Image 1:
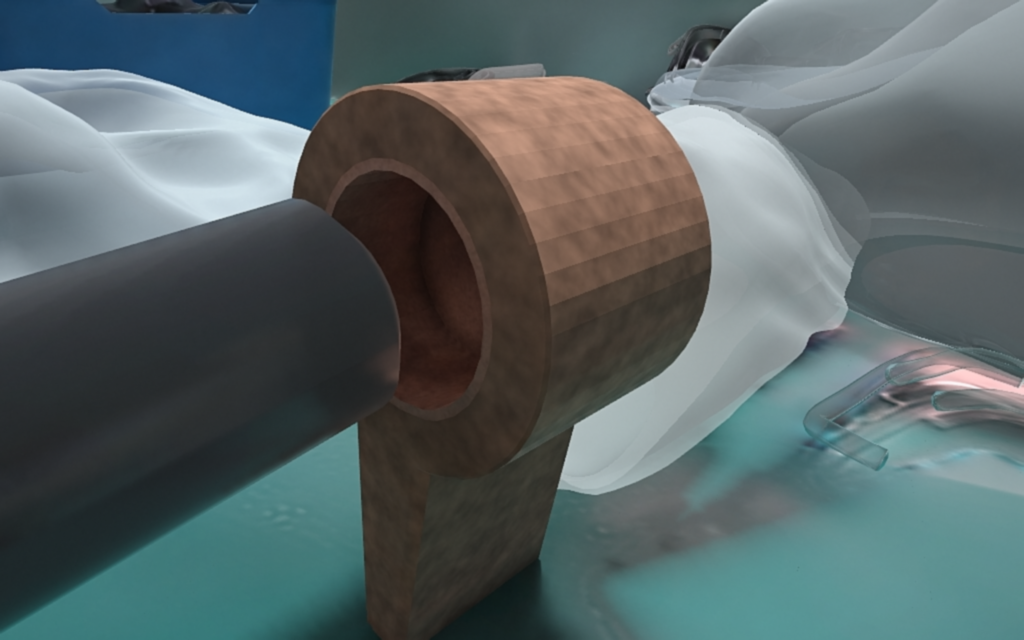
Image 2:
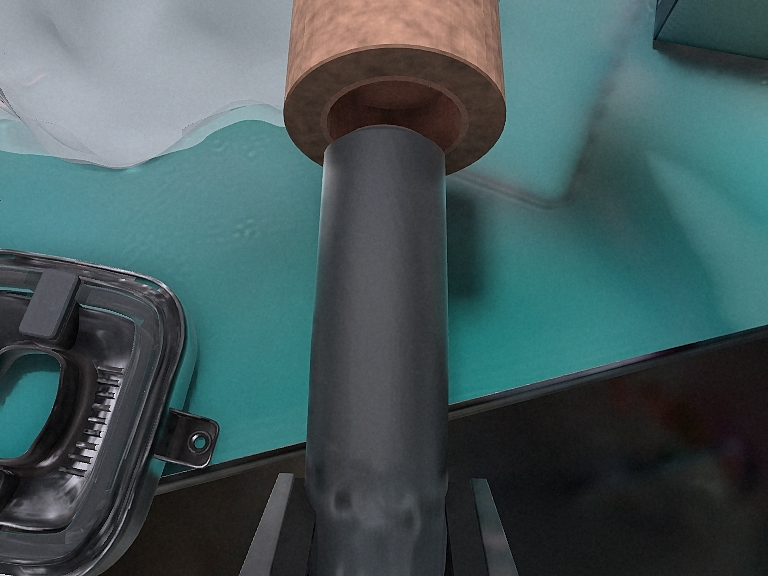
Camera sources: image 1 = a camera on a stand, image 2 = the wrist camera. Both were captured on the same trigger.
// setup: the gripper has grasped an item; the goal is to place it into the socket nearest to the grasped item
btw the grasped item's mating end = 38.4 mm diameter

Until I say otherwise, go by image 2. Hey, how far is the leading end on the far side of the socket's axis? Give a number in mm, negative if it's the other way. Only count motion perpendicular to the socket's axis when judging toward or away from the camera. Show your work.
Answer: Image 2: leading end at (385, 145), socket at (394, 126)
Image 1: leading end at (352, 297), socket at (396, 294)
Let g be the gap along the axis, d the offset away from image 2's camera, and s the offset to the right in image 2
s ≈ -2.9 mm
In image 2 it looks 5.5 mm out along the axis: 0.8 g + 0.59 d + 0.01 s = 5.5
In image 1 it looks -1.6 mm across the axis (down is positive): 0.9 d + 0.43 s = -1.6
Solving: g = 7.2 mm, d = -0.4 mm
=> -0.4
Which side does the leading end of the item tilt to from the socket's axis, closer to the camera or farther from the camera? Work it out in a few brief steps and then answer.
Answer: If it were straight, the item would be seen about 55° from end-on
It's seen about 63° from end-on
Its tail end leans 63 - 55 = 8° farther from the camera, so its leading end points closer to the camera
=> closer
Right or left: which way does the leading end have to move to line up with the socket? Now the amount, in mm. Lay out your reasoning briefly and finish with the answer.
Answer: Leading end at (385, 145), socket at (394, 126)
Gap along the axis ≈ 7.2 mm
Pushed straight in, it lands at (385, 125)
Its miss has a component of 9.0 px left
Scale that way ≈ 3.12 px/mm
Offset = 9.0 / 3.12 = 2.9 mm
=> 2.9 mm right
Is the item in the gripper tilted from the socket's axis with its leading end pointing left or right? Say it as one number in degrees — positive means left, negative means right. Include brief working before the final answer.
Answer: Leading end at (385, 145)
50 mm back along its center line: (380, 299)
If it were straight, that would be at (383, 292)
The difference has a component of 2.4 px left
At about 3.44 px/mm, that's 2.4 / 3.44 = 0.7 mm
Its tail end leans asin(0.7 / 50) = 1° that way, so its leading end points right
=> -1
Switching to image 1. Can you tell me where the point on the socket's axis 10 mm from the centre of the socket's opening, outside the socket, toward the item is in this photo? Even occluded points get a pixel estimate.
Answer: (349, 308)
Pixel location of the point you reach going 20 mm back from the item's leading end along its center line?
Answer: (246, 343)
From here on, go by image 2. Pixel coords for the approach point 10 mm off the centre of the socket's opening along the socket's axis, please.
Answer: (394, 153)
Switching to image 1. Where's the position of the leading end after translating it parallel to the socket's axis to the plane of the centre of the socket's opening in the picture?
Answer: (386, 288)
